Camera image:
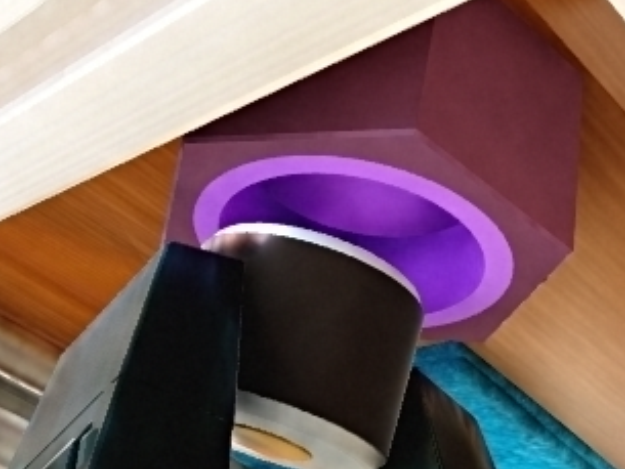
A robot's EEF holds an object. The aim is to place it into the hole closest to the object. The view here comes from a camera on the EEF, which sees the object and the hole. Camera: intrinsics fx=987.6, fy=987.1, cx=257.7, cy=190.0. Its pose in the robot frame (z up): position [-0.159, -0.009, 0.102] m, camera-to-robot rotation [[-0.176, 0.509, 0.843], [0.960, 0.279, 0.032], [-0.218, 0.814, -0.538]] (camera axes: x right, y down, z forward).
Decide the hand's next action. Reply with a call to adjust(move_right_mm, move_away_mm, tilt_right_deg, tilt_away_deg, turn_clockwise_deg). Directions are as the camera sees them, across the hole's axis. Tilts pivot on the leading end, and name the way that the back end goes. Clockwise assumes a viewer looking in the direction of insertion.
adjust(4.0, -0.1, 5, -8, 0)
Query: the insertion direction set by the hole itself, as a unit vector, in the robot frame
[0.00, 0.00, -1.00]
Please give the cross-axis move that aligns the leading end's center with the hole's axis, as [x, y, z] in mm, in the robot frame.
[-0.7, 4.0, 0.0]
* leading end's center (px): (315, 271)
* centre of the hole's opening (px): (348, 252)
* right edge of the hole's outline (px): (482, 280)
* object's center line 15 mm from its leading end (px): (283, 371)
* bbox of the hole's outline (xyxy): [218, 173, 485, 317]
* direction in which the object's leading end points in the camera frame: [0.31, -0.86, 0.40]
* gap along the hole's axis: 4 mm
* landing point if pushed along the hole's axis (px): (320, 246)
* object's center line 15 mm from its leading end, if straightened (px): (293, 368)
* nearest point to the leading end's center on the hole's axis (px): (343, 277)
